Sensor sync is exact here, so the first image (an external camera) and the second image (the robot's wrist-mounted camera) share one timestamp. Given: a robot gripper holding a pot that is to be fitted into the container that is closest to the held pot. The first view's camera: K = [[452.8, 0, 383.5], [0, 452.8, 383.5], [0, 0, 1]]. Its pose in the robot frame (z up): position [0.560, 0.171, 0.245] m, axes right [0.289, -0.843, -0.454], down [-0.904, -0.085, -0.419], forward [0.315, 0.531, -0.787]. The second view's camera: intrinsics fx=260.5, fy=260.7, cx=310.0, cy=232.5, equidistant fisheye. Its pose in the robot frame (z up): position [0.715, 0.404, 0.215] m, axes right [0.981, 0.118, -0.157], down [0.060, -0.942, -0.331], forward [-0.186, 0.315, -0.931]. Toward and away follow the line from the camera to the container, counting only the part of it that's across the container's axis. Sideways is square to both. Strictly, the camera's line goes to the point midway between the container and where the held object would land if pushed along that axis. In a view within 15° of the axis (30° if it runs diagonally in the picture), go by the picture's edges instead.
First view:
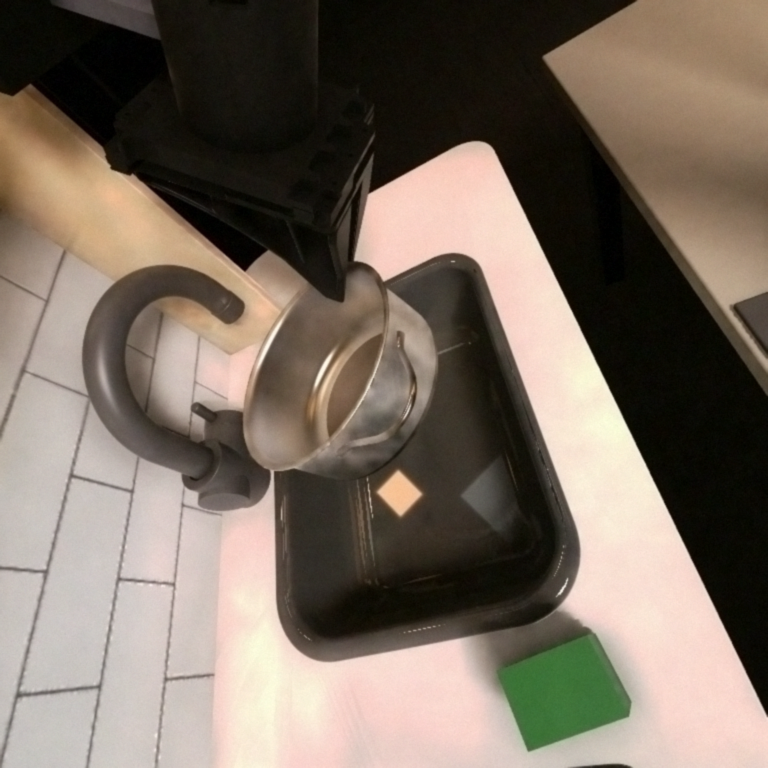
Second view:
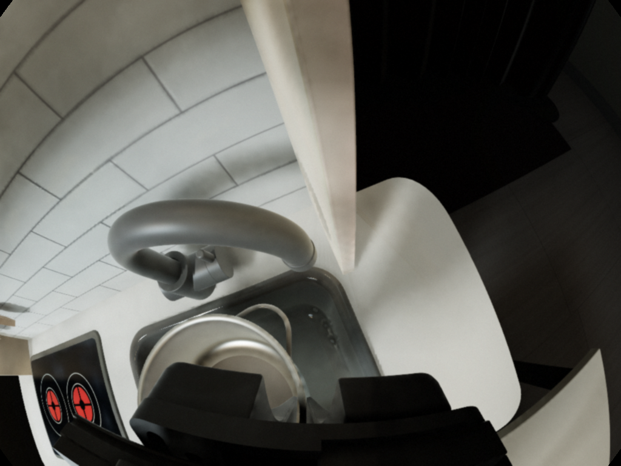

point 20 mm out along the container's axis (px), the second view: [225, 405]
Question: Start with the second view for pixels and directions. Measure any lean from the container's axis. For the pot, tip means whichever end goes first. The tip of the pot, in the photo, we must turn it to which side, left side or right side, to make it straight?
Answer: left
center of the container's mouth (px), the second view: [235, 399]
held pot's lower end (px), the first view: [372, 393]
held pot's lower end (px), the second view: [241, 405]
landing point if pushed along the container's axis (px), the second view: [251, 399]
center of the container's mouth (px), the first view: [386, 427]
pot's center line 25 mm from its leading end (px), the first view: [341, 378]
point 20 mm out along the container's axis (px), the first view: [371, 416]
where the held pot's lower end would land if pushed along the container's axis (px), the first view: [387, 406]
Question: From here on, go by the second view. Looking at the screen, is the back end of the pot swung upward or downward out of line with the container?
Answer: upward
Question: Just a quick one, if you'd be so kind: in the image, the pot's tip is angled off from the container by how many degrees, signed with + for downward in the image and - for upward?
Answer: +16.3°
